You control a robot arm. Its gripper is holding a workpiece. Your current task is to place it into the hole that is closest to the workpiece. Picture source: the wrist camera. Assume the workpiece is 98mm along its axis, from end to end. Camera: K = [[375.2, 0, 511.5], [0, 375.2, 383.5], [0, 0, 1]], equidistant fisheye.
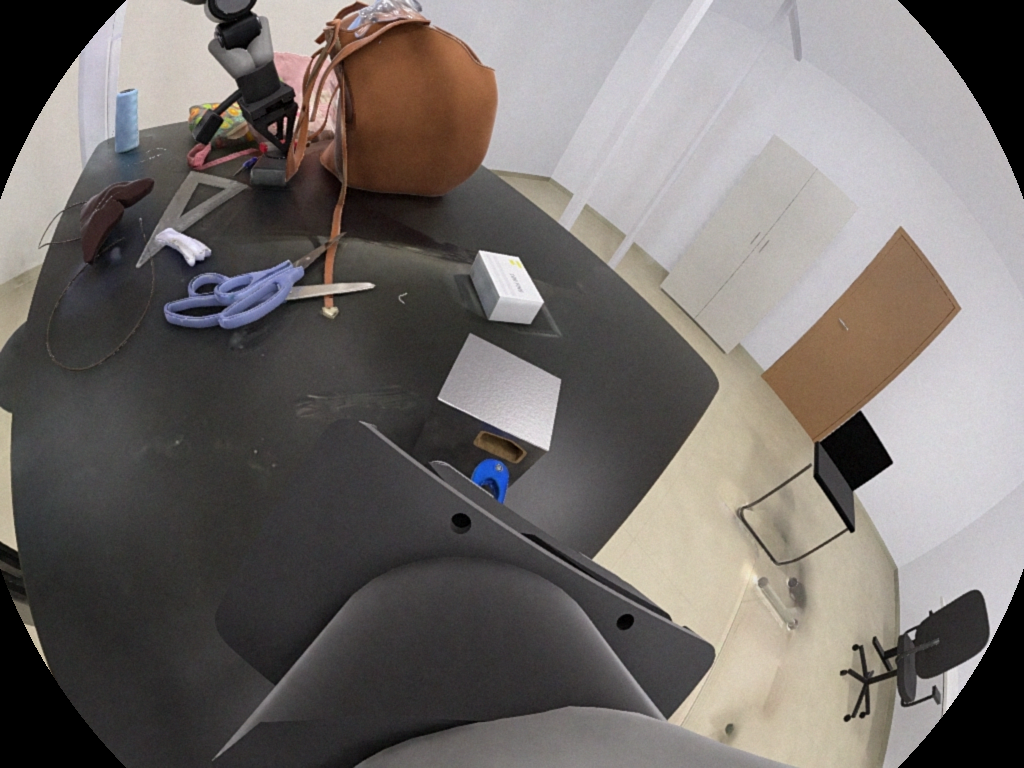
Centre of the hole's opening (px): [500, 446]
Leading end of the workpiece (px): [495, 462]
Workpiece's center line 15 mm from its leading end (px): [487, 487]
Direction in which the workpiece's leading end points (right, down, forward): [0.23, -0.72, 0.66]
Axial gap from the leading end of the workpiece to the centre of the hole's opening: 1.06 cm
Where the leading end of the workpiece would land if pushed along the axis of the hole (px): [500, 446]

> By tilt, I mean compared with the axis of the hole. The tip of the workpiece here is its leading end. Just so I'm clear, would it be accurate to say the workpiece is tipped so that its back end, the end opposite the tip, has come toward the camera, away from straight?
No

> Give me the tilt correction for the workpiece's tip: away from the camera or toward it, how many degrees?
Away from the camera, 5°

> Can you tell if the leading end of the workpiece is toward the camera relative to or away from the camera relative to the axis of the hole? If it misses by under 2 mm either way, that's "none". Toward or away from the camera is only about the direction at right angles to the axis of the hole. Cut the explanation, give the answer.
none
